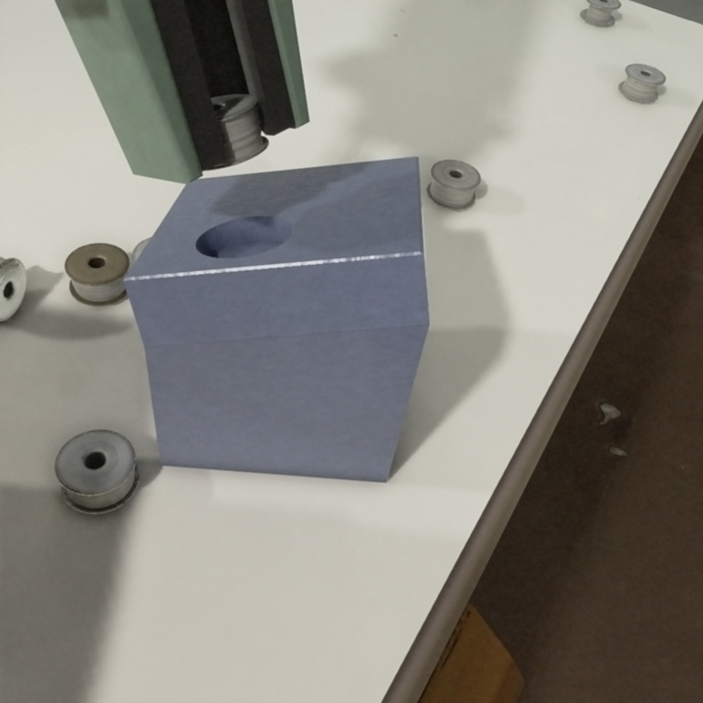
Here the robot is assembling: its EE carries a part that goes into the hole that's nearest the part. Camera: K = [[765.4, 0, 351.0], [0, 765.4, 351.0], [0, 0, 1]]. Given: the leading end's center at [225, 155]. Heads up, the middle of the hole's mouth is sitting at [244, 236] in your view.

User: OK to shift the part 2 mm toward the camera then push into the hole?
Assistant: No. Swing the part's back end 4° right, pivoting on its leading end. Then make that move, and guide it straight in.
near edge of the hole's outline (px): [248, 256]
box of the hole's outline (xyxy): [195, 215, 293, 258]
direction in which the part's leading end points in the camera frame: [0.19, 0.82, 0.54]
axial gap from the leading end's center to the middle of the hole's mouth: 20 mm
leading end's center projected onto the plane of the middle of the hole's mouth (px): [242, 233]
